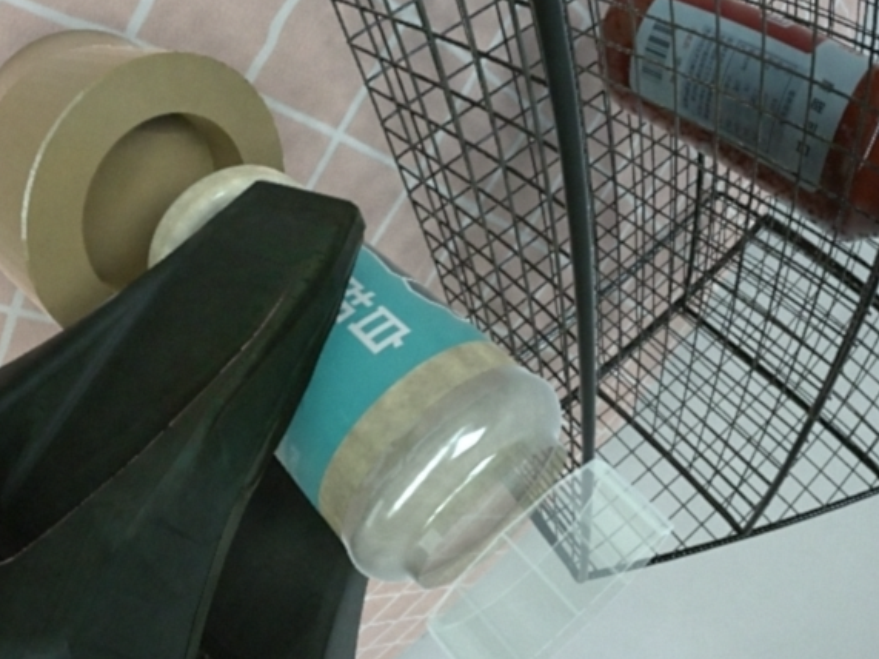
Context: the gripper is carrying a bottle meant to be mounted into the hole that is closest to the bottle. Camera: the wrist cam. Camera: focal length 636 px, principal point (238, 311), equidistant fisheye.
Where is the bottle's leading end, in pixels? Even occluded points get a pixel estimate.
(228, 244)

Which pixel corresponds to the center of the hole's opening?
(171, 211)

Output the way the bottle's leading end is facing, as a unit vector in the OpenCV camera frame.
[-0.47, -0.54, 0.70]

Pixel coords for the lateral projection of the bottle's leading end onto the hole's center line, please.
(201, 224)

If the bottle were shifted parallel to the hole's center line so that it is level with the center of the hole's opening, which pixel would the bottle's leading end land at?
(197, 230)

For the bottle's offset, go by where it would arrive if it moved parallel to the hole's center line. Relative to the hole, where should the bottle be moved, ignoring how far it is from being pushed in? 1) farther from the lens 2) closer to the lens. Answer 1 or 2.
2

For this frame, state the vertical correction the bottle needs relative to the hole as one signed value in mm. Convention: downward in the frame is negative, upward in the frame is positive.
+1.4 mm

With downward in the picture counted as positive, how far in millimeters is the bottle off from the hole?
+1.4 mm

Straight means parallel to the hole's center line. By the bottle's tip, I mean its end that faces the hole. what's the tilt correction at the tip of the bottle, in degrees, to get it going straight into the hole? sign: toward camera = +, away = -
+5°

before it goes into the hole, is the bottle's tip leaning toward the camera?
no

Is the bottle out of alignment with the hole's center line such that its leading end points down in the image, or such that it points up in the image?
up

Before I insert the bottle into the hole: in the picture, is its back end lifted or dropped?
Dropped
